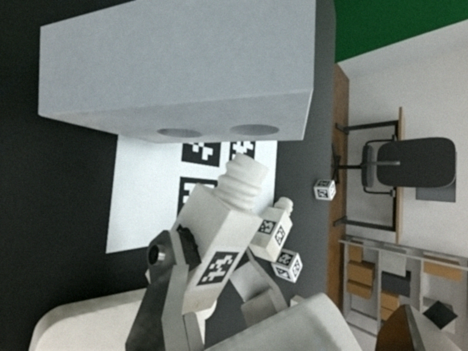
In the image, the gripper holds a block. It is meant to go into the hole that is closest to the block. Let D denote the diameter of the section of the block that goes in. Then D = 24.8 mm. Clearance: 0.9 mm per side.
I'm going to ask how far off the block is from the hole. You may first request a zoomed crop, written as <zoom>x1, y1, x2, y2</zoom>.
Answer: <zoom>110, 90, 370, 350</zoom>
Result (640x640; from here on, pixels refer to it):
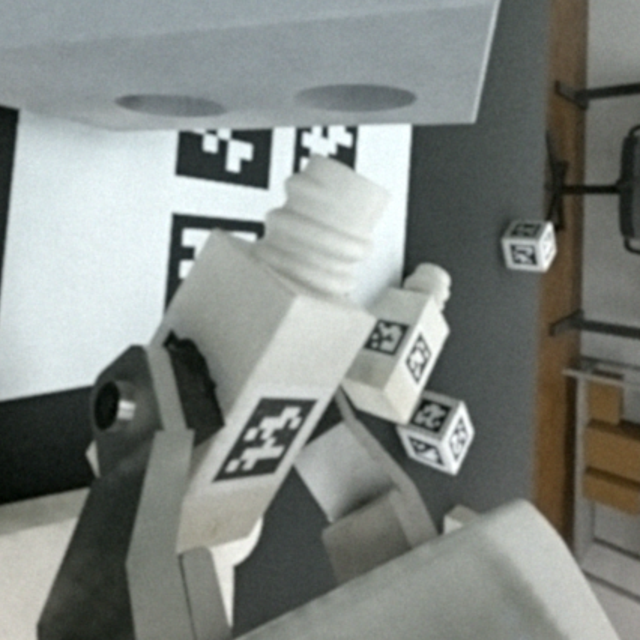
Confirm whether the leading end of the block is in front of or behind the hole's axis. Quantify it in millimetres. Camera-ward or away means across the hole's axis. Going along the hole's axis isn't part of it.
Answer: 1.7 mm behind
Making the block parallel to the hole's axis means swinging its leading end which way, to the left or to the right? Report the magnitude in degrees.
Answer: 28 deg left
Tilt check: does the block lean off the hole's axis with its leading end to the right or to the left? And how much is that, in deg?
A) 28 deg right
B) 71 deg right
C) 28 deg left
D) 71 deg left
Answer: A
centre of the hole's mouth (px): [353, 99]
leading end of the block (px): [353, 173]
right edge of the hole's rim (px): [416, 100]
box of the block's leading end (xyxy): [313, 150, 393, 196]
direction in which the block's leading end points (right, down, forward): [0.49, -0.87, -0.05]
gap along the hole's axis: 15.8 mm
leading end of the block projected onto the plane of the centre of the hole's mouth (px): [354, 101]
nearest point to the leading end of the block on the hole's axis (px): [352, 173]
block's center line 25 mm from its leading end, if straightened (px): [350, 287]
